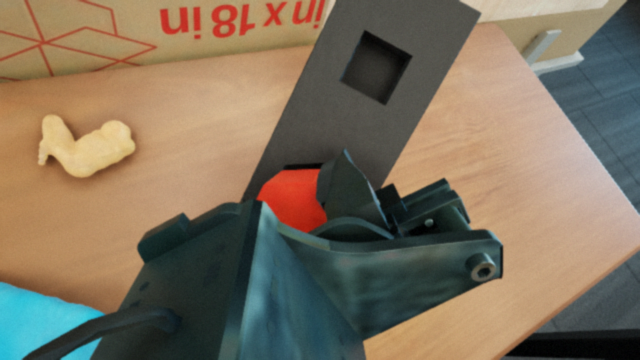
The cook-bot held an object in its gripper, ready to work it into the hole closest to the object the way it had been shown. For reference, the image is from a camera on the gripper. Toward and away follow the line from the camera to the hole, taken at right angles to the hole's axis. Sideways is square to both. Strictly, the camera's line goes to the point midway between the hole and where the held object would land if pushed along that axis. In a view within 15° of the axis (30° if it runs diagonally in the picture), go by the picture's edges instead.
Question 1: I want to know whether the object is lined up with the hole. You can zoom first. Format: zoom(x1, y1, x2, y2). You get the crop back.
zoom(230, 110, 400, 280)
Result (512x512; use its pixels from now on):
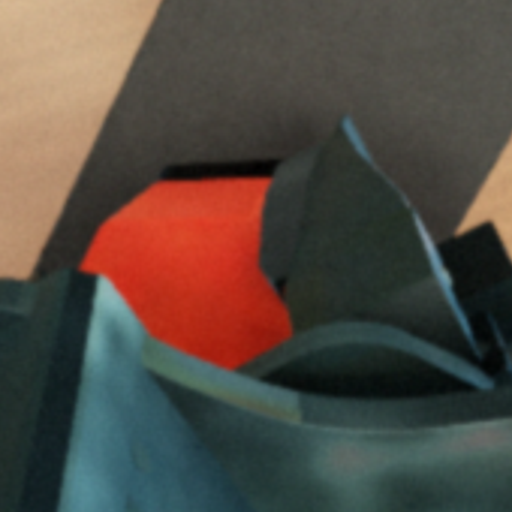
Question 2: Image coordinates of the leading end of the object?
(225, 284)
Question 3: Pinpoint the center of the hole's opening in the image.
(233, 262)
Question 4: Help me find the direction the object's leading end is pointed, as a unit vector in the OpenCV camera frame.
[0.11, -0.20, 0.97]
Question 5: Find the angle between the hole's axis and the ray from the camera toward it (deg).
16°
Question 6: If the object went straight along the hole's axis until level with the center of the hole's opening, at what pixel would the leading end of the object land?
(233, 263)
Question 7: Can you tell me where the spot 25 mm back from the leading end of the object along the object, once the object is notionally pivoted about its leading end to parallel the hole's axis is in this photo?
(201, 345)
